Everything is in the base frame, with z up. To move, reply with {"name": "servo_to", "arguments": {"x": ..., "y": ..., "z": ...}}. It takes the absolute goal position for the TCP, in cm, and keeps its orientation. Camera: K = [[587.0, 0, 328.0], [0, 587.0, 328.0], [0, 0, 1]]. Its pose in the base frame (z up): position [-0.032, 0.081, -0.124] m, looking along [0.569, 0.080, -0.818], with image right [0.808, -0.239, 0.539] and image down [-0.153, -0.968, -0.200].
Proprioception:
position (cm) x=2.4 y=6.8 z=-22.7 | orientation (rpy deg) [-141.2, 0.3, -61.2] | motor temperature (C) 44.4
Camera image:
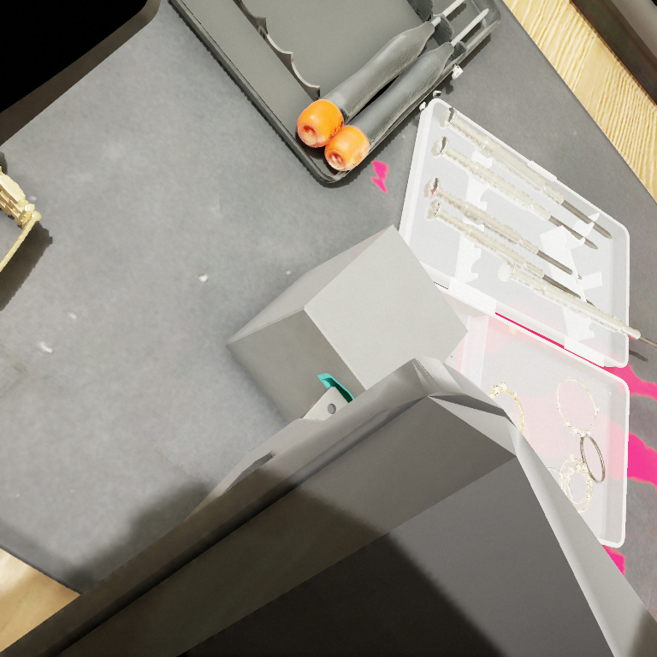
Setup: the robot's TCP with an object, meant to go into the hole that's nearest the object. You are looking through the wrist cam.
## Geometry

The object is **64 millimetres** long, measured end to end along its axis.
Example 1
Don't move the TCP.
{"name": "servo_to", "arguments": {"x": 2.4, "y": 6.8, "z": -22.7}}
